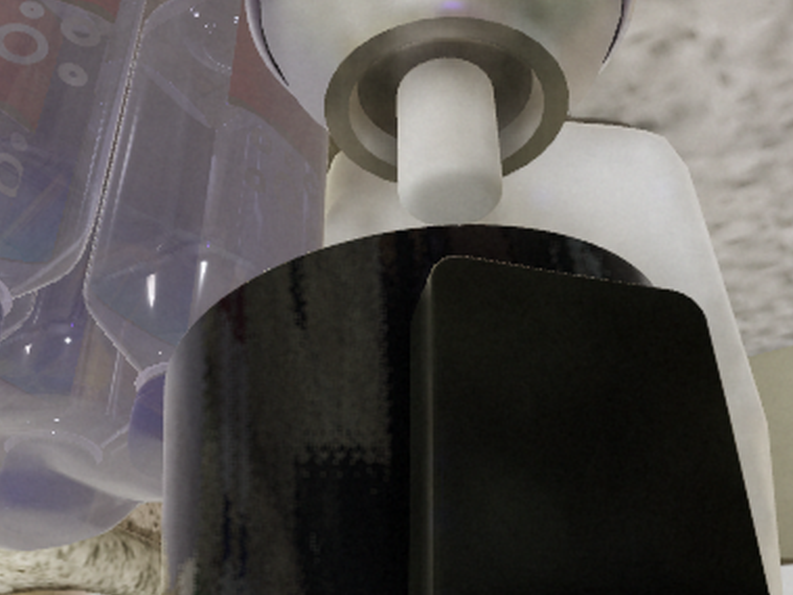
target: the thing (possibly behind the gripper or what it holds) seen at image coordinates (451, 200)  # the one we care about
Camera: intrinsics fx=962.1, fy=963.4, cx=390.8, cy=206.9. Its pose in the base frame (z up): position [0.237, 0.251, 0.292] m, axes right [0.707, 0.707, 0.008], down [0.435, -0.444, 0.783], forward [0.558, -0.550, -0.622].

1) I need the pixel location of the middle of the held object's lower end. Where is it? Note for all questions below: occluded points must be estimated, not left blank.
[420, 380]

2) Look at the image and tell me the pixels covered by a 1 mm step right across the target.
8.8

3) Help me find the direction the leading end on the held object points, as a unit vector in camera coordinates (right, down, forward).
[-0.12, -0.77, 0.63]

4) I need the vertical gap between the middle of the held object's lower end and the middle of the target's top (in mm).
20.2 mm

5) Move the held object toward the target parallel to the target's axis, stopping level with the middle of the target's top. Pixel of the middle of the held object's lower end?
[415, 226]

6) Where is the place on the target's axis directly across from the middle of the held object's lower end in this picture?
[460, 356]

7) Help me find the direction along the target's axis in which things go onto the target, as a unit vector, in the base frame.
[0.00, 0.00, -1.00]

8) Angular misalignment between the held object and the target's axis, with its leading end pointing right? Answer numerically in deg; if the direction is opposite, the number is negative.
-7

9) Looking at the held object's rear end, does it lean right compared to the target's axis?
Yes

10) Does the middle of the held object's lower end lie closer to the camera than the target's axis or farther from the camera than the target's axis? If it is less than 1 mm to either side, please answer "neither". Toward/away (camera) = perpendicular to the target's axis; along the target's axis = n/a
Farther

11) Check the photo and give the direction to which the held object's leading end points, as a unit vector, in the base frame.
[-0.07, -0.10, -0.99]

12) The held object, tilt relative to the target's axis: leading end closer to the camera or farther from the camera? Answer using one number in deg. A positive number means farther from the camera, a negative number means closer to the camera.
1

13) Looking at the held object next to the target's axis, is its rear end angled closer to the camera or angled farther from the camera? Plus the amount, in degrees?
Closer, 1°

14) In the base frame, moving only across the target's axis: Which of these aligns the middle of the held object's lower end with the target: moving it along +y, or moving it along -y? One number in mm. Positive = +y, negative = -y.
6.2
